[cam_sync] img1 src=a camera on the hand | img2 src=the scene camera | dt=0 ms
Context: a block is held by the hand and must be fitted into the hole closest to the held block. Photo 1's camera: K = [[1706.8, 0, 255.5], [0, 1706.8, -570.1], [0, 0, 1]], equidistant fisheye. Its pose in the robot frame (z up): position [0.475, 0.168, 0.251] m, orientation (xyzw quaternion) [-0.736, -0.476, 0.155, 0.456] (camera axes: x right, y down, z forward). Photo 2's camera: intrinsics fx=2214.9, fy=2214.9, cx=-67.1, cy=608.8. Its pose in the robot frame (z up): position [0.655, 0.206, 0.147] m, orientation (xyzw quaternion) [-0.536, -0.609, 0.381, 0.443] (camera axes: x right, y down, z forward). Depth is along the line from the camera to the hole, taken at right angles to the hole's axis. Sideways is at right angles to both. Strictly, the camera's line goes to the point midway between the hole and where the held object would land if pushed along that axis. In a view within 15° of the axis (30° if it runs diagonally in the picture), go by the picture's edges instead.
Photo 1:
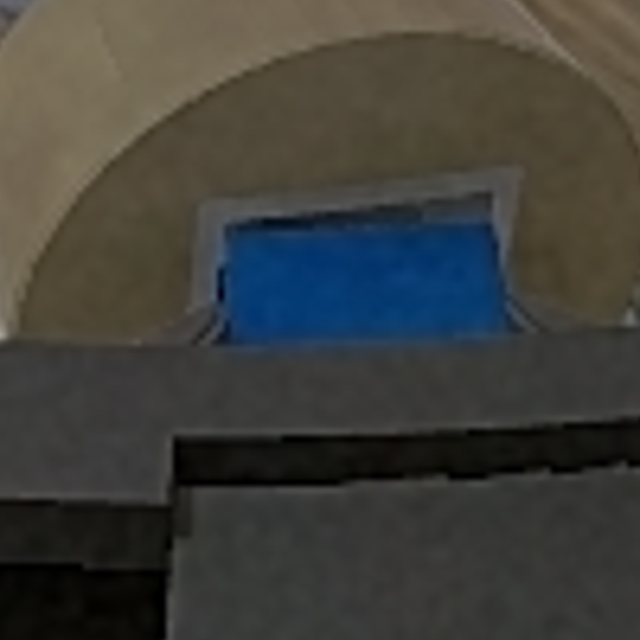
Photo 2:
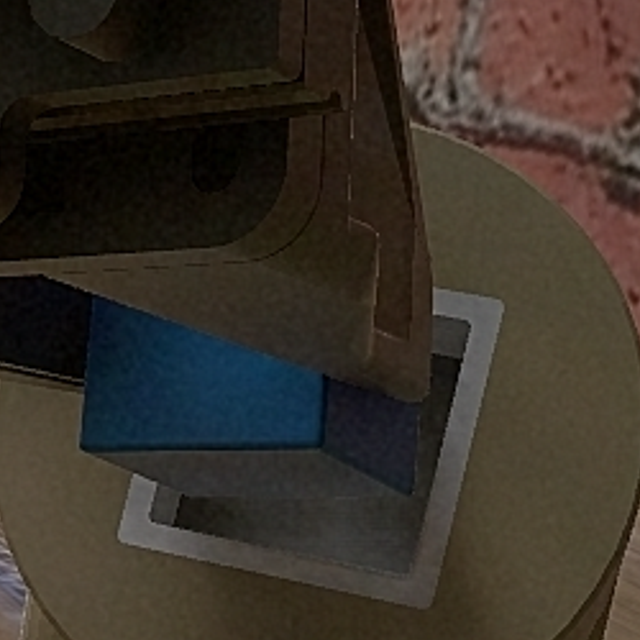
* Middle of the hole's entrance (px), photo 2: (308, 422)
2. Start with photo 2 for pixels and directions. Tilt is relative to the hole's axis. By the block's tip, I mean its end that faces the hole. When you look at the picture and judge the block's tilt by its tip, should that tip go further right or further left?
The tip should go further left.
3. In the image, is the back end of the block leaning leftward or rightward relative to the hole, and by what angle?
Leftward, 18°
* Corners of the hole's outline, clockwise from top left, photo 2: (211, 272), (472, 321), (409, 578), (147, 521)
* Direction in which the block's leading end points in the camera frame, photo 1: [0.01, -0.23, 0.97]
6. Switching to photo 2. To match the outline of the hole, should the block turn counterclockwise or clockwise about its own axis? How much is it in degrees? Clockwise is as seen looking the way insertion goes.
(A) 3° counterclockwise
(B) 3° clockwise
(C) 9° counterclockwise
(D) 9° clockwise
D
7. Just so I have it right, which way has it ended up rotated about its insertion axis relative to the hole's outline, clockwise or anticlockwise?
Anticlockwise
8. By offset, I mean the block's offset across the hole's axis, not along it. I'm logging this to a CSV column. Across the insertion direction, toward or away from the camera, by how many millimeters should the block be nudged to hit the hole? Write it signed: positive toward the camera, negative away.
3.2
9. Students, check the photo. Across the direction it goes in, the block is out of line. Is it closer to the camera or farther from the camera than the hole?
Farther
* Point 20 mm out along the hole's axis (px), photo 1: (421, 442)
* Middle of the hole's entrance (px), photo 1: (348, 317)
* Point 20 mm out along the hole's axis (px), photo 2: (292, 371)
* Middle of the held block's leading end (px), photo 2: (308, 378)
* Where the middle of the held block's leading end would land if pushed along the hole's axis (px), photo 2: (311, 390)
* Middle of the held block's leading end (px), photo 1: (363, 318)
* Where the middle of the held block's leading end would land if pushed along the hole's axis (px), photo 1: (347, 291)
